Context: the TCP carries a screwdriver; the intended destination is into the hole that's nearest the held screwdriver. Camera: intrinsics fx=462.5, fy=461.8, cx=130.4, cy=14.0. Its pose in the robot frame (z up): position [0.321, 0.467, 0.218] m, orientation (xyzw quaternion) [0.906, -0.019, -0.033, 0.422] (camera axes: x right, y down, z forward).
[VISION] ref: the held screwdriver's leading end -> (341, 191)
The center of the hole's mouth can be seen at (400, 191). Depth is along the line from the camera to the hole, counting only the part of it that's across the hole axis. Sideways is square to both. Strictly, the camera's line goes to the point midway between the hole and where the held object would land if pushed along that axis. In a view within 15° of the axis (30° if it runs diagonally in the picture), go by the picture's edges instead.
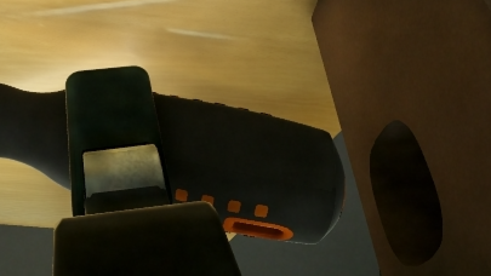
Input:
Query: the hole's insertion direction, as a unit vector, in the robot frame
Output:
[1.00, 0.00, 0.00]
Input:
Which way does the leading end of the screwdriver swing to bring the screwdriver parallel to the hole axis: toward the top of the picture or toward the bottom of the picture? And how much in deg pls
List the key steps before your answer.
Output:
Leading end at (341, 191)
50 mm back along its center line: (153, 152)
If it were straight, that would be at (149, 187)
The difference has a component of 35.1 px toward the top of the picture
At about 3.84 px/mm, that's 35.1 / 3.84 = 9.1 mm
Its tail end leans asin(9.1 / 50) = 10° that way, so its leading end points toward the bottom of the picture
So: Up, 10°
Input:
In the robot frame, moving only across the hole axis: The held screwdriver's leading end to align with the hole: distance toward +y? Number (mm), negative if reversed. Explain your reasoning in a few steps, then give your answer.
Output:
Move toward the bottom of the picture ≈ -0.3 mm, along [0.00, -0.34, 0.94]
Move away from the viewer ≈ 4.1 mm, along [0.00, -0.94, -0.34]
y: -0.3 × -0.34 + 4.1 × -0.94 = -3.8 mm
So: -3.8
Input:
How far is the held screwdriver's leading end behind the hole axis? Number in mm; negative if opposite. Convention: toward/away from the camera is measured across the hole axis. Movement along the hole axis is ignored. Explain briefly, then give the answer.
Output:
Leading end at (341, 191), hole at (400, 191)
Gap along the axis ≈ 16.7 mm
Pushed straight in, it lands at (408, 192)
Its miss has a component of 7.5 px toward the viewer
Scale that way ≈ 1.83 px/mm
Offset = 7.5 / 1.83 = 4.1 mm
So: -4.1
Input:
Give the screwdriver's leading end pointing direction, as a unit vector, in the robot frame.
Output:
[0.98, -0.02, 0.19]
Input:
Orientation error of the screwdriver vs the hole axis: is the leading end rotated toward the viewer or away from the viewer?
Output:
Toward
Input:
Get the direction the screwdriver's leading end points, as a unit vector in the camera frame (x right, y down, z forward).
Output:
[0.97, 0.15, -0.18]
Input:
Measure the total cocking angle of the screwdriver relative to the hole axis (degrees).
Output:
11°
